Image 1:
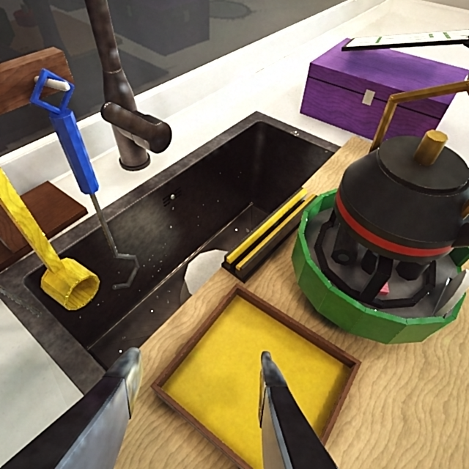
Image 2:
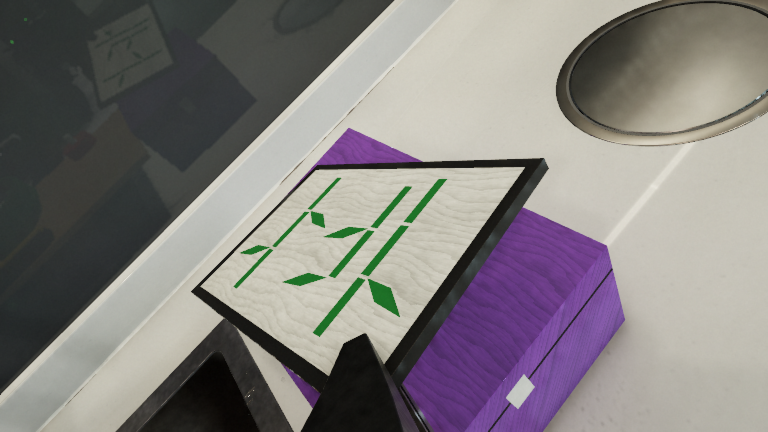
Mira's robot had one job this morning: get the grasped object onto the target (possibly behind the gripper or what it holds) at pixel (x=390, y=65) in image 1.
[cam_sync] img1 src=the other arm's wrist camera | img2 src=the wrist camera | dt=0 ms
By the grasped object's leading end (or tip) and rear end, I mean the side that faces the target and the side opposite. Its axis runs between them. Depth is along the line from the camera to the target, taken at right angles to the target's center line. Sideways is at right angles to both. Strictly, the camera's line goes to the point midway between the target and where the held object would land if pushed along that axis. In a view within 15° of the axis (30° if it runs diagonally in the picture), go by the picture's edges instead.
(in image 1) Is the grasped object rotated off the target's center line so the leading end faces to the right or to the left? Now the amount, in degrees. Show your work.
Leading end at (410, 42)
10 mm back along its center line: (412, 34)
If it were straight, that would be at (413, 35)
The difference has a component of 1.6 px to the left
At about 0.69 px/mm, that's 1.6 / 0.69 = 2.3 mm
Its rear end leans asin(2.3 / 10) = 13° that way, so its leading end points to the right
Final answer: right, 13°
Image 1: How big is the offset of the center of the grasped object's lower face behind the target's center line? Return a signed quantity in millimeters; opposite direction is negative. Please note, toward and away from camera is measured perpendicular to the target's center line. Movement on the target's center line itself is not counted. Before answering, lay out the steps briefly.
Image 1: leading end at (410, 42), target at (390, 65)
Image 2: leading end at (335, 246), target at (363, 261)
Let g be the gap along the axis, d the offset away from image 1's camera, and s the offset to the right in image 1
s ≈ 15.6 mm
In image 1 it looks 36.4 mm out along the axis: 0.95 g + 0.33 d = 36.4
In image 2 it looks 4.4 mm across the axis (down is positive): -0.98 d - 0.22 s = 4.4
Solving: g = 41.1 mm, d = -8.0 mm
Final answer: -8.0
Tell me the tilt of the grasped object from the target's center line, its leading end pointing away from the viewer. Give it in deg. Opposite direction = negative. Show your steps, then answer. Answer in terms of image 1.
If it were straight, the grasped object would be seen about 74° from end-on
It's seen about 84° from end-on
Its rear end leans 84 - 74 = 10° away from the viewer, so its leading end points toward the viewer
Final answer: -10
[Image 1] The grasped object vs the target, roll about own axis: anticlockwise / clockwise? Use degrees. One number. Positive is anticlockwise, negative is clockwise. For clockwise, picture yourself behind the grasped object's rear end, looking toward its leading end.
12
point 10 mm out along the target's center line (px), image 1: (392, 59)
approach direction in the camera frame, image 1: [-0.03, 0.64, 0.76]
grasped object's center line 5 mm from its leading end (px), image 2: (330, 240)
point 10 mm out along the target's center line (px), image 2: (355, 253)
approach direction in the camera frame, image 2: [0.47, 0.54, 0.70]
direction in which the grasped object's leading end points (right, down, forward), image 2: [0.52, 0.71, 0.47]
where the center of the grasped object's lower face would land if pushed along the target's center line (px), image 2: (373, 280)
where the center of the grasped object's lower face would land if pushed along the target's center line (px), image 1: (399, 69)
